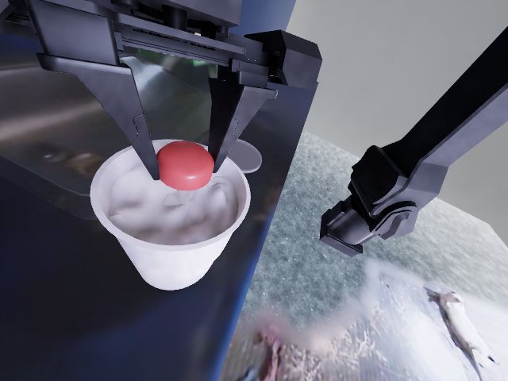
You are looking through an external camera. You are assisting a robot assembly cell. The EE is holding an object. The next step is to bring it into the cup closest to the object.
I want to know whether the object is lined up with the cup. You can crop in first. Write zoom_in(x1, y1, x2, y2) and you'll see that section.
zoom_in(20, 70, 300, 350)
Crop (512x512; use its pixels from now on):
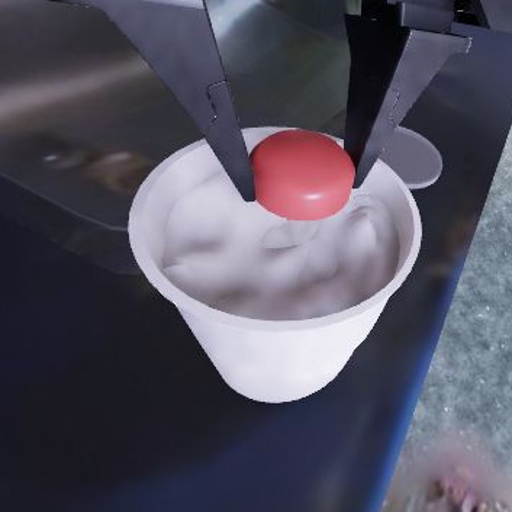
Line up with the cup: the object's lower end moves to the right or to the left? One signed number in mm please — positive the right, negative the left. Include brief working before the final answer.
Leading end at [303, 184], cup at [298, 205]
Gap along the axis ≈ 3.6 mm
Pushed straight in, it lands at [302, 190]
Its miss has a component of 3.2 px to the right
Scale that way ≈ 2.43 px/mm
Offset = 3.2 / 2.43 = 1.3 mm
Answer: -1.3
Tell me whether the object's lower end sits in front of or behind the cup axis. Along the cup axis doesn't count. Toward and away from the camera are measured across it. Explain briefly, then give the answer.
Leading end at [303, 184], cup at [298, 205]
Gap along the axis ≈ 3.6 mm
Pushed straight in, it lands at [302, 190]
Its miss has a component of 15.9 px away from the viewer
Scale that way ≈ 1.63 px/mm
Offset = 15.9 / 1.63 = 9.8 mm
Answer: behind
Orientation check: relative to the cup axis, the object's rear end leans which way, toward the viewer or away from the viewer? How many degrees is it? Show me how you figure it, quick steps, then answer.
If it were straight, the object would be seen about 46° from end-on
It's seen about 45° from end-on
Its rear end leans 46 - 45 = 1° toward the viewer, so its leading end points away from the viewer
Answer: 1 degree toward
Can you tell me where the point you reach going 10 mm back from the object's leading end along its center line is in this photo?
[304, 167]
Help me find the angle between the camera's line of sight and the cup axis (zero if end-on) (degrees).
43
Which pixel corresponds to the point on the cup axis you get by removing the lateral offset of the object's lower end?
[298, 200]
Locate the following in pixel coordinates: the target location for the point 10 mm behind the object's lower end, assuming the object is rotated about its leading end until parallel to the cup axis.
[304, 167]
